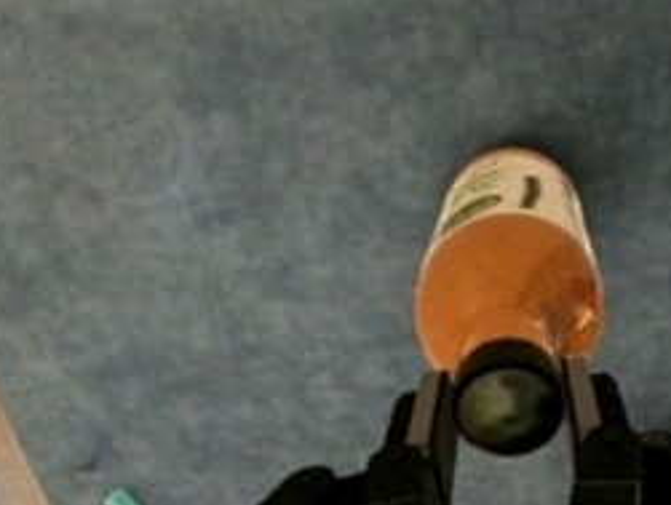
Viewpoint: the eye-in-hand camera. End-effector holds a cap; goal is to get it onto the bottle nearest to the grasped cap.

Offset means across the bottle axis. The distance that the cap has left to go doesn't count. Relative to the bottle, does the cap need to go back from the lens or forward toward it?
Back from the lens, 1.7 mm.
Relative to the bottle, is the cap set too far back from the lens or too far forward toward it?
Too far forward toward the lens, 1.7 mm.
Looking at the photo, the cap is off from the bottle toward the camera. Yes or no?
Yes
